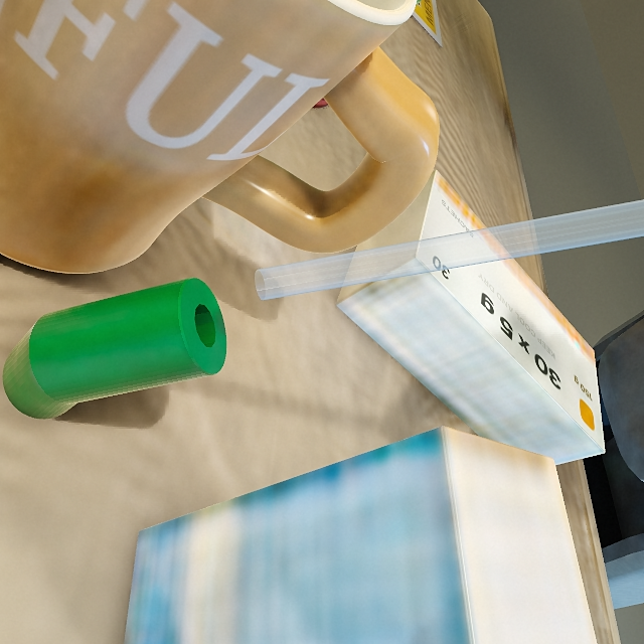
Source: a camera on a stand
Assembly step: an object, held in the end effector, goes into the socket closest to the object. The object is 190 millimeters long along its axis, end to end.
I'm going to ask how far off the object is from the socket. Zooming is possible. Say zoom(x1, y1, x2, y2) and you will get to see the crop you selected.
zoom(110, 120, 370, 380)
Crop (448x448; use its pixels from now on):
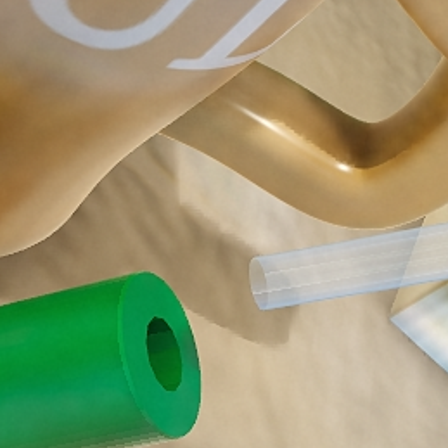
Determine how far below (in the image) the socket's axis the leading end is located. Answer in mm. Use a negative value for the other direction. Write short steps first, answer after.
Leading end at (258,283), socket at (164,354)
Gap along the axis ≈ 17.9 mm
Pushed straight in, it lands at (149,309)
Its miss has a component of 46.8 px toward the top of the picture
Scale that way ≈ 6.55 px/mm
Offset = 46.8 / 6.55 = 7.1 mm
Answer: -7.1
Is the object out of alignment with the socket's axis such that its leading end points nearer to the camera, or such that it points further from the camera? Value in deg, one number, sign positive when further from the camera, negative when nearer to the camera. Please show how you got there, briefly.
If it were straight, the object would be seen about 72° from end-on
It's seen about 72° from end-on
Its rear end leans 72 - 72 = 0°
Answer: 0
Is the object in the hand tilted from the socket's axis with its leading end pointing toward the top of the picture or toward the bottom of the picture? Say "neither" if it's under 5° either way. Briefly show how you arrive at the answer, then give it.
Leading end at (258,283)
20 mm back along its center line: (390,260)
If it were straight, that would be at (388,253)
The difference has a component of 8.0 px toward the bottom of the picture
At about 7.01 px/mm, that's 8.0 / 7.01 = 1.1 mm
Its rear end leans asin(1.1 / 20) = 3° that way, so its leading end points toward the top of the picture
Answer: neither
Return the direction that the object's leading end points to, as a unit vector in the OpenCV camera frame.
[-0.97, 0.15, 0.21]
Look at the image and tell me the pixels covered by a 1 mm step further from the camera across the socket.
2.7
